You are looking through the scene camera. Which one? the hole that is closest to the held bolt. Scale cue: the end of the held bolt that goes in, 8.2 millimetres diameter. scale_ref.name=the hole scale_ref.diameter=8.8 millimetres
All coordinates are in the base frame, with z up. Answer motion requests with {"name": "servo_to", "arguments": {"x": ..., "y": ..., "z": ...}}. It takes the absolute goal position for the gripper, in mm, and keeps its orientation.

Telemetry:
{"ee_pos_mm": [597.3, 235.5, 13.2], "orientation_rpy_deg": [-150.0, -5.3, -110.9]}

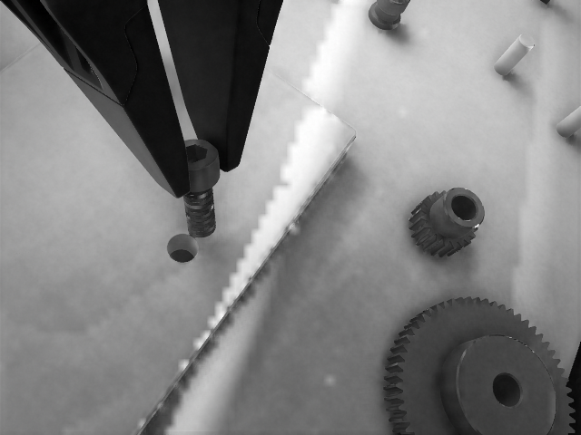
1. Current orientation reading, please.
[-150.0, -5.3, -110.9]
